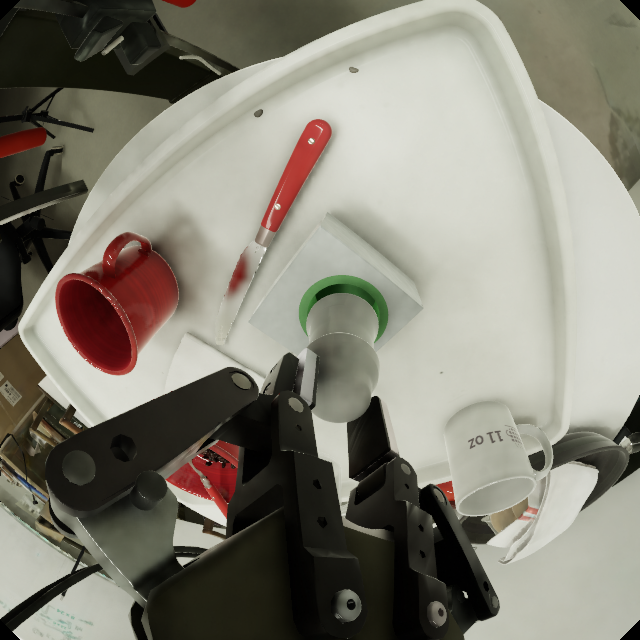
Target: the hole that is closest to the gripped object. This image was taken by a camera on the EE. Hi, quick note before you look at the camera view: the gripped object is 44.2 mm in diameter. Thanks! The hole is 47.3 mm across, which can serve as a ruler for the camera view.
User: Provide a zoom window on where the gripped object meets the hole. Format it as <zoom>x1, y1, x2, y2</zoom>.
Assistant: <zoom>220, 260, 430, 470</zoom>
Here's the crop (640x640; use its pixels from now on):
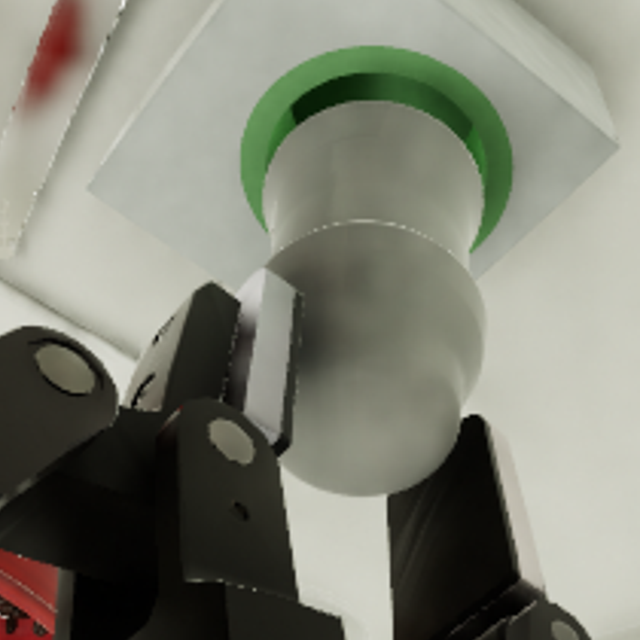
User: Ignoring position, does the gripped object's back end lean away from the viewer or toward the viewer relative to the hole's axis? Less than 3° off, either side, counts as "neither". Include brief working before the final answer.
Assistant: Leading end at (372, 200)
50 mm back along its center line: (364, 348)
If it were straight, that would be at (353, 368)
The difference has a component of 20.0 px toward the viewer
At about 4.73 px/mm, that's 20.0 / 4.73 = 4.2 mm
Its back end leans asin(4.2 / 50) = 5° that way, so its leading end points away from the viewer
Final answer: Toward
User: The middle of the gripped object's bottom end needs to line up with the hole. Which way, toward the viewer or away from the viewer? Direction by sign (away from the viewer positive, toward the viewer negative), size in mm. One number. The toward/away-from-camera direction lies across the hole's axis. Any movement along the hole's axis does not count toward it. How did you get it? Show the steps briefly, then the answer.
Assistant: Leading end at (372, 200), hole at (375, 173)
Gap along the axis ≈ 12.2 mm
Pushed straight in, it lands at (376, 170)
Its miss has a component of 2.9 px toward the viewer
Scale that way ≈ 4.04 px/mm
Offset = 2.9 / 4.04 = 0.7 mm
Final answer: 0.7
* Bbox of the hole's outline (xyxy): [266, 72, 486, 263]
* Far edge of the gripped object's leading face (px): (362, 292)
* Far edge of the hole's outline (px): (365, 262)
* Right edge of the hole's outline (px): (484, 185)
